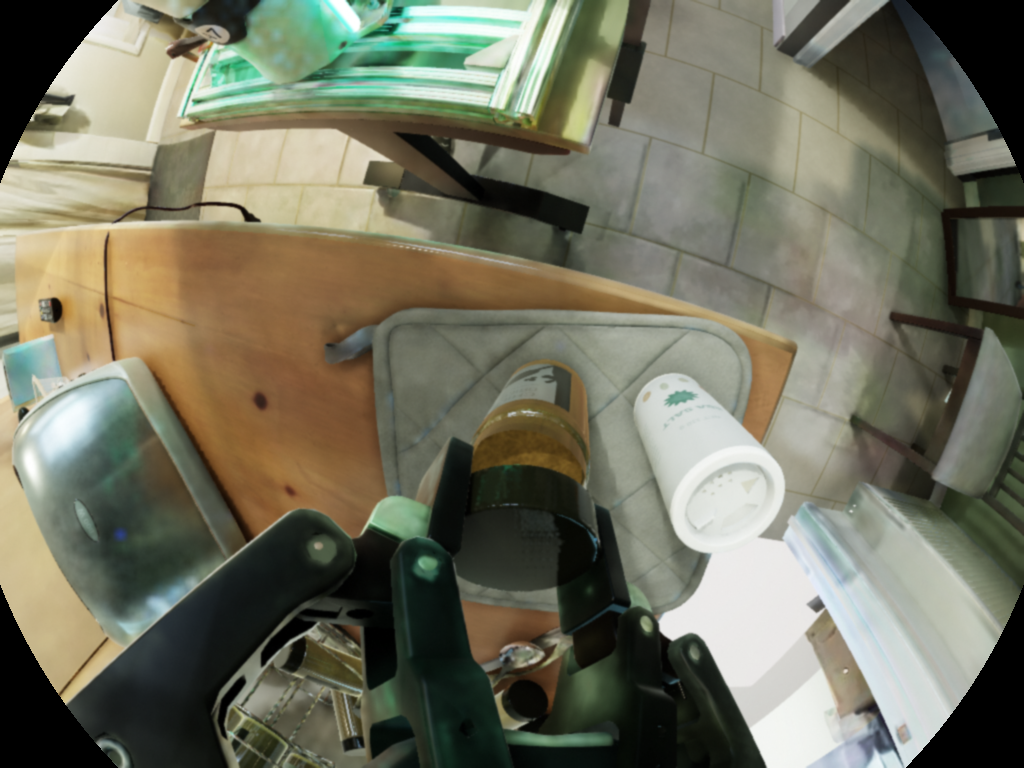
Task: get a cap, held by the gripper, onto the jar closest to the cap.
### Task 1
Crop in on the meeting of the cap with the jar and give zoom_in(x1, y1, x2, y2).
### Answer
zoom_in(400, 350, 650, 600)
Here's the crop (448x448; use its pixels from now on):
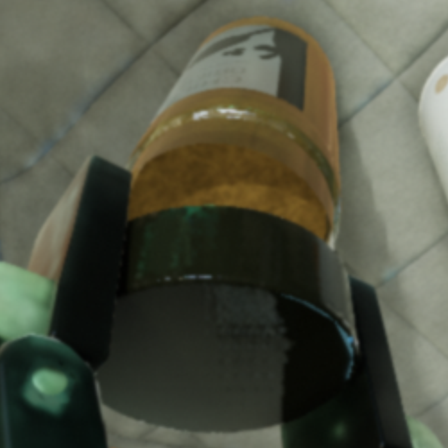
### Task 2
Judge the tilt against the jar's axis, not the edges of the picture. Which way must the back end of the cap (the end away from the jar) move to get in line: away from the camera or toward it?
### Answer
Toward it
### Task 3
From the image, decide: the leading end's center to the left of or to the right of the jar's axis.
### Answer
right
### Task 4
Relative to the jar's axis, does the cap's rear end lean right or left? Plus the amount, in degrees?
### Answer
right, 9.8°
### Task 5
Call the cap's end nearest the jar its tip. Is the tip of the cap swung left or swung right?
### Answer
It's swung left.
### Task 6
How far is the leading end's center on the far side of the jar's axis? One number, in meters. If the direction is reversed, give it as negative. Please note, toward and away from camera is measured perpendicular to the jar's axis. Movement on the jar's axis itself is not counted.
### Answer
0.003
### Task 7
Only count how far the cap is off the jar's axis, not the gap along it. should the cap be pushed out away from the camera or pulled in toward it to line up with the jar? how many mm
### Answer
pulled in toward the camera, 3 mm
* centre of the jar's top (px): (225, 222)
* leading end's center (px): (212, 300)
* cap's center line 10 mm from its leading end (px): (210, 351)
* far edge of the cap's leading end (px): (187, 369)
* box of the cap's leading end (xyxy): [76, 204, 349, 370]
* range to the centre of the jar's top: 12.7 cm
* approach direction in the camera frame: [0.16, -0.28, 0.95]
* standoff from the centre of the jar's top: 0.021 m
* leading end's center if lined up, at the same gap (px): (208, 286)
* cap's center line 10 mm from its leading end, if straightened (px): (202, 339)
